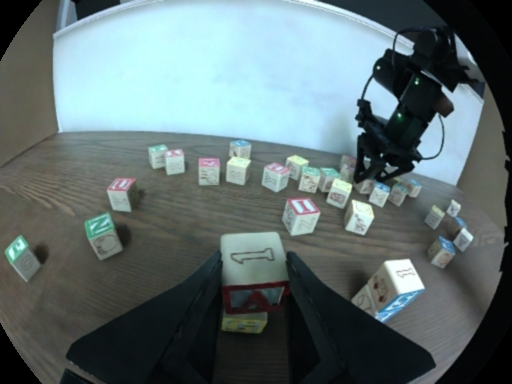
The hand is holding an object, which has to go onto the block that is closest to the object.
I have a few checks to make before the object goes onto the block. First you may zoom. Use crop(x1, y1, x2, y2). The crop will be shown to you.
crop(170, 220, 300, 350)
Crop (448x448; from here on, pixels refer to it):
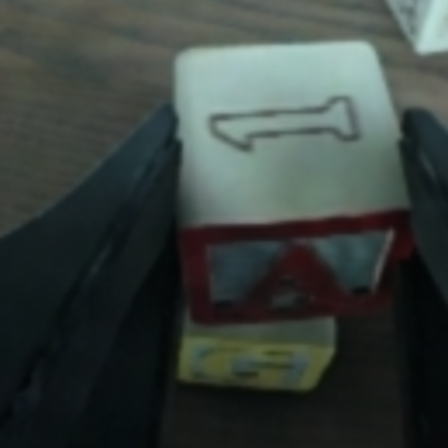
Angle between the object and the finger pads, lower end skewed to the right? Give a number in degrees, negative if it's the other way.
-3
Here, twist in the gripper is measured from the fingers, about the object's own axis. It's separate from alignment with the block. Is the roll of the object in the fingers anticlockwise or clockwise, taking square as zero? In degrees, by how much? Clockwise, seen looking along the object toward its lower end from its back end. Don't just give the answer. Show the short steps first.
Across its lower end, its midline runs from (189, 243) to (367, 231)
Square in the fingers, that would run from (190, 233) to (369, 241)
So it's rolled about 8° anticlockwise
Answer: 8° anticlockwise
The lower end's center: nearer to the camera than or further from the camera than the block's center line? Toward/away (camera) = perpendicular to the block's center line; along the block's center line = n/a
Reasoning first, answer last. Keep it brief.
Lower end at (280, 239), block at (258, 272)
Gap along the axis ≈ 23.7 mm
Pushed straight on, it lands at (265, 296)
Its miss has a component of 22.5 px nearer to the camera
Scale that way ≈ 4.53 px/mm
Offset = 22.5 / 4.53 = 5.0 mm
Answer: Nearer
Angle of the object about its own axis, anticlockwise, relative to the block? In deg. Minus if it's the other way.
8
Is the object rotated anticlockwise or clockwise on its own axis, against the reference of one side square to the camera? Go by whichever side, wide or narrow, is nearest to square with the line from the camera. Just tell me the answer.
Anticlockwise
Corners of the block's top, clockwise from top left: (191, 199), (331, 212), (334, 348), (173, 335)
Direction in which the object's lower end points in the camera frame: [-0.06, 0.85, 0.52]
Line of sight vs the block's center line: 27°
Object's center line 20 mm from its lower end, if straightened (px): (296, 171)
